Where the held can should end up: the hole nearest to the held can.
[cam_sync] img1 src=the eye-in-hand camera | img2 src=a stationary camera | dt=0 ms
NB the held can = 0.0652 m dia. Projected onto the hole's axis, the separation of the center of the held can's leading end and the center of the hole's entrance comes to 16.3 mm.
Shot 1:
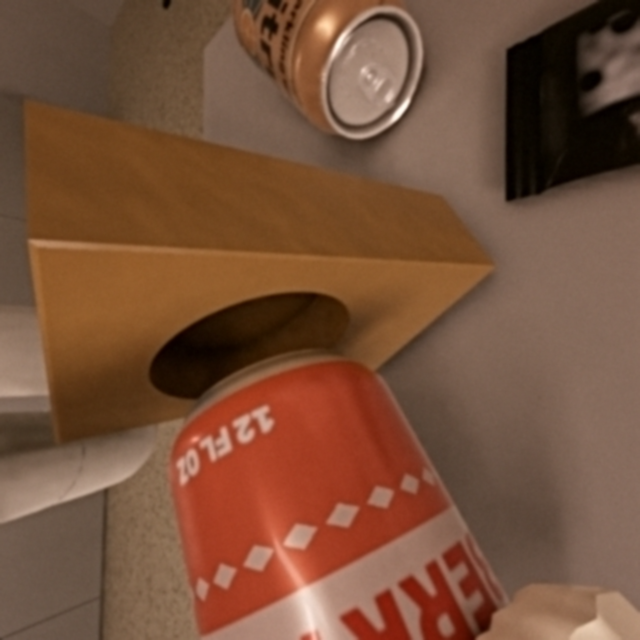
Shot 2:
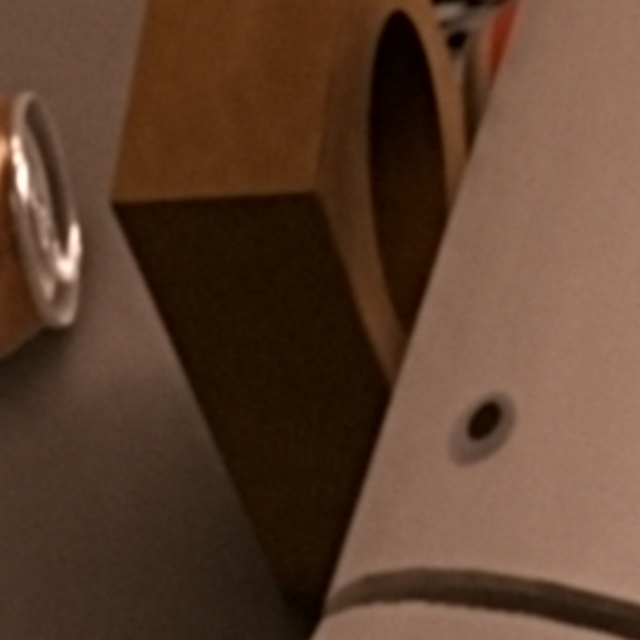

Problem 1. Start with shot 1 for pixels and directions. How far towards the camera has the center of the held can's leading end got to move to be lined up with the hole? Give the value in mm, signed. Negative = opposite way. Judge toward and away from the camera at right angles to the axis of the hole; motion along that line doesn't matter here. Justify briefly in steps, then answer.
Shot 1: leading end at [272, 397], hole at [258, 353]
Shot 2: leading end at [487, 163], hole at [408, 174]
Let g be the gap along the axis, d the offset away from shot 1's camera, and s the offset to the right in shot 1
s ≈ -0.1 mm
In shot 1 it looks 14.3 mm out along the axis: 0.91 g + 0.42 d = 14.3
In shot 2 it looks -1.2 mm across the axis (down is positive): 0.98 d + 0.19 s = -1.2
Solving: g = 16.3 mm, d = -1.2 mm
Answer: -1.2
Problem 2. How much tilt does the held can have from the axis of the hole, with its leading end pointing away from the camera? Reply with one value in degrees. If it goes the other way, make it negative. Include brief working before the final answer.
If it were straight, the held can would be seen about 73° from end-on
It's seen about 68° from end-on
Its tail end leans 73 - 68 = 5° towards the camera, so its leading end points away from the camera
Answer: 5
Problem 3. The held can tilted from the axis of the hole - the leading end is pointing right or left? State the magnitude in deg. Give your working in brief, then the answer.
Leading end at [272, 397]
50 mm back along its center line: [341, 579]
If it were straight, that would be at [335, 580]
The difference has a component of 5.6 px right
At about 4.18 px/mm, that's 5.6 / 4.18 = 1.3 mm
Its tail end leans asin(1.3 / 50) = 1° that way, so its leading end points left
Answer: Left, 1°
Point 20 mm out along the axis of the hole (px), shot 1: [277, 409]
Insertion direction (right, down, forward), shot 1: [-0.37, -0.82, 0.44]
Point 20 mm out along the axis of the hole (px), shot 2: [506, 168]
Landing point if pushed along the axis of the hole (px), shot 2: [408, 168]
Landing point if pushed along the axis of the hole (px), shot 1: [257, 352]
